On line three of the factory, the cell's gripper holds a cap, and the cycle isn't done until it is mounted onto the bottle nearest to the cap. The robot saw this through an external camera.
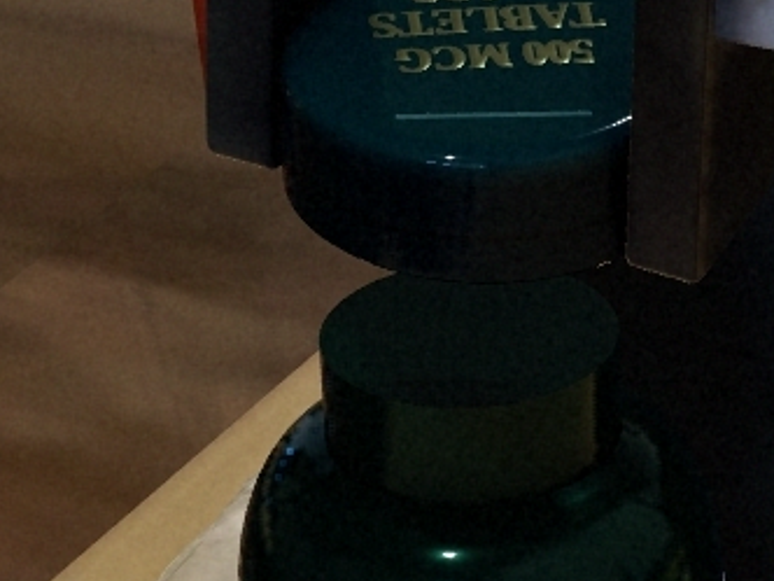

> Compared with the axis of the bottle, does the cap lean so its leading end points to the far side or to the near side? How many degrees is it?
5 degrees to the far side
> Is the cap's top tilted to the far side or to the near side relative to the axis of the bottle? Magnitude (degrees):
5 degrees to the near side
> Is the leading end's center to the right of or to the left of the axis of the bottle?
Right
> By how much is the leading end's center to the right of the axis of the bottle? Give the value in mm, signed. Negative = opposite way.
+3
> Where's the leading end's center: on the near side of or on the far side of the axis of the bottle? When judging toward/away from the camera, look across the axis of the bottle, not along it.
Near side
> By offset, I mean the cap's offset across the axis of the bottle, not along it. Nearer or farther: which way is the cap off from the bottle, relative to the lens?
Nearer
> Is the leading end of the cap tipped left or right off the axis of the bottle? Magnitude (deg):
2 degrees left
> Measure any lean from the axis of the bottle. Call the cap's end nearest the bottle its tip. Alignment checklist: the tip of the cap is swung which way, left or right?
left
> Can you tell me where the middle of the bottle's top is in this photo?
[469, 332]
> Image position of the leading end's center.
[489, 173]
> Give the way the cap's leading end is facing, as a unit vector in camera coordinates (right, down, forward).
[0.01, 0.84, 0.54]
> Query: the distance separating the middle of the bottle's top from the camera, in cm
47.8 cm
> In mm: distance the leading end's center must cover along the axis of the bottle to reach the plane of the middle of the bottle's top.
24 mm
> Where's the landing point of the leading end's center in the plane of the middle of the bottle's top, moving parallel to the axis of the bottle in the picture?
[498, 391]
